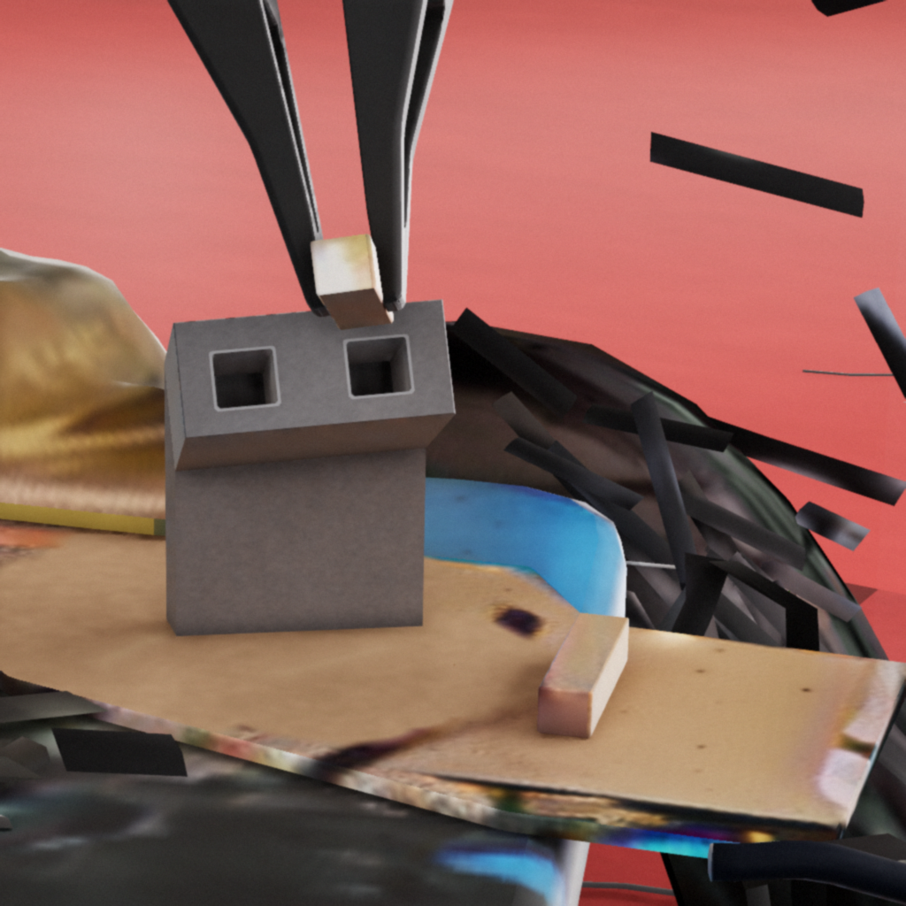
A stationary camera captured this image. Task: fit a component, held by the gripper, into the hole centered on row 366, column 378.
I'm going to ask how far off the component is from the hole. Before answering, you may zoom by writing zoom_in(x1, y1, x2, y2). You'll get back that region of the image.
zoom_in(230, 150, 560, 480)
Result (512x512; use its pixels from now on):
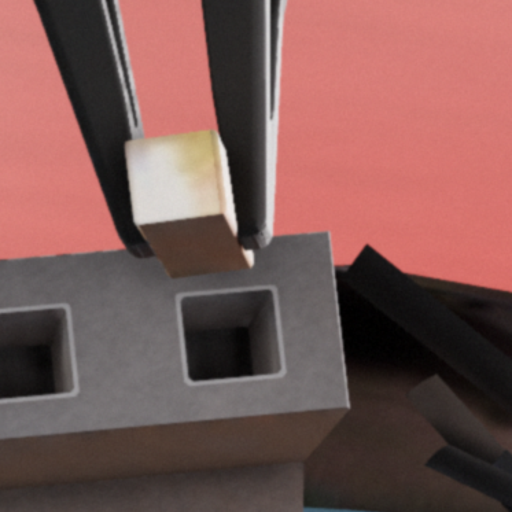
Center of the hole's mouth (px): [230, 335]
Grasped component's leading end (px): [206, 235]
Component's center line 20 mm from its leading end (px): [194, 211]
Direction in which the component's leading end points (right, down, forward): [0.05, 0.09, 0.99]
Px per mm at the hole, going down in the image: 7.8
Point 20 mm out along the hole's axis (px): [247, 308]
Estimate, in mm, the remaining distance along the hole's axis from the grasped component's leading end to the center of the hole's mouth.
Can't tell exactly when looking along the axis: roughly 0 to 39 mm. A side view would help.
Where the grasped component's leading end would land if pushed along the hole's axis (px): [202, 243]
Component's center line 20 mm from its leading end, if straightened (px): [223, 205]
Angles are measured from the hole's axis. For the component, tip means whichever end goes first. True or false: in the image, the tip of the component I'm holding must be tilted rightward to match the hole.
False
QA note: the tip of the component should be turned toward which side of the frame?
Left
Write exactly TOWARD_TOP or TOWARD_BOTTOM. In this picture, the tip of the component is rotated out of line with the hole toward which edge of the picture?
TOWARD_TOP
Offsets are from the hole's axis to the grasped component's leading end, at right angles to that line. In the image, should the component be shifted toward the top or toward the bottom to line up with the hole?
Toward the bottom
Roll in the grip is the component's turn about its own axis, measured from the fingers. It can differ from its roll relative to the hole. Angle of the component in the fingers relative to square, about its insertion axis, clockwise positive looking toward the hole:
+2°
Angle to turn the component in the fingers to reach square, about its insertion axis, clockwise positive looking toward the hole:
-2°
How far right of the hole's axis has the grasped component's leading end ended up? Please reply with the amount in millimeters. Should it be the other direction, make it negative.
-3.7
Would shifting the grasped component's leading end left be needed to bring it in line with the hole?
No
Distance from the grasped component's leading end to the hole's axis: 12.4 mm
